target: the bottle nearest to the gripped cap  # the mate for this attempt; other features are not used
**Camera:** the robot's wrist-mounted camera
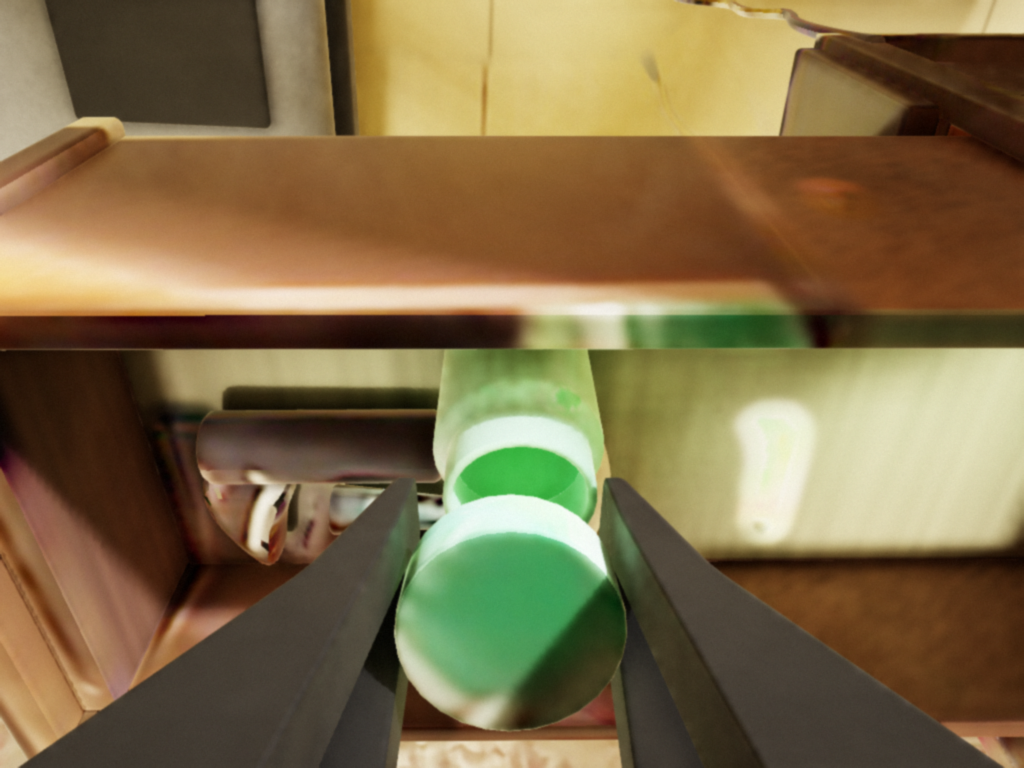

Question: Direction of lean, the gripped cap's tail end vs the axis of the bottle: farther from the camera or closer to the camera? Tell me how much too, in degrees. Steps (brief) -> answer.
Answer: If it were straight, the gripped cap would be seen about 49° from end-on
It's seen about 32° from end-on
Its tail end leans 49 - 32 = 17° closer to the camera, so its leading end points farther from the camera
Answer: Closer, 17°
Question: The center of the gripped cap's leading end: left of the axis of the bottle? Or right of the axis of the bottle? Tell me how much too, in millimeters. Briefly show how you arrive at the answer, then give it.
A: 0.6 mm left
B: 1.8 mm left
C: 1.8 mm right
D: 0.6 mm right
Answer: Leading end at [510, 589], bottle at [520, 502]
Gap along the axis ≈ 17.6 mm
Pushed straight on, it lands at [509, 502]
Its miss has a component of 11.0 px left
Scale that way ≈ 6.26 px/mm
Offset = 11.0 / 6.26 = 1.8 mm
Answer: B
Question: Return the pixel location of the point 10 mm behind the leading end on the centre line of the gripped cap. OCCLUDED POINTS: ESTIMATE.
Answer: [510, 632]
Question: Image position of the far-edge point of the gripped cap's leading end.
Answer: [512, 678]
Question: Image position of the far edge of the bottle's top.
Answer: [520, 557]
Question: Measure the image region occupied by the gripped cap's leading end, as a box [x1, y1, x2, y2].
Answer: [405, 493, 614, 677]
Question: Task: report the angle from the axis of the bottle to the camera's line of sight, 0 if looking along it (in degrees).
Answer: 43°
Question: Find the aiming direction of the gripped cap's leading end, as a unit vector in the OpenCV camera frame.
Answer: [-0.01, -0.28, 0.96]
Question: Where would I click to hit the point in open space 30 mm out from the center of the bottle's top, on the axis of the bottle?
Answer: [524, 666]
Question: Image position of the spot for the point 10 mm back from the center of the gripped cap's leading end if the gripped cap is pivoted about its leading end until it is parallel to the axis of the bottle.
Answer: [510, 650]
